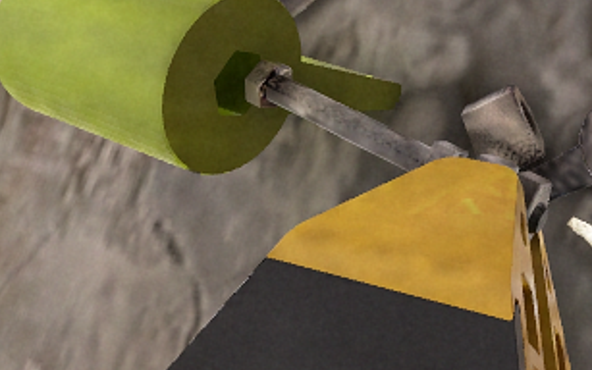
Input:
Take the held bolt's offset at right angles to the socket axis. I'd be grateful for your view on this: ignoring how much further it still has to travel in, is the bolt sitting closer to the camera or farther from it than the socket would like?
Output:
farther

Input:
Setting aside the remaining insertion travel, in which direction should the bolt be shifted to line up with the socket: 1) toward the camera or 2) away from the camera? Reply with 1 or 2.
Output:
1

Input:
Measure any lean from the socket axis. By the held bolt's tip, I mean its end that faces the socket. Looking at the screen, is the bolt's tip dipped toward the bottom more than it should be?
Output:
No

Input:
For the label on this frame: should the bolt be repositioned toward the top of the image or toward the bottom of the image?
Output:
Bottom

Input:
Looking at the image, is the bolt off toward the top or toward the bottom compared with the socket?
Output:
It's off toward the top of the image.
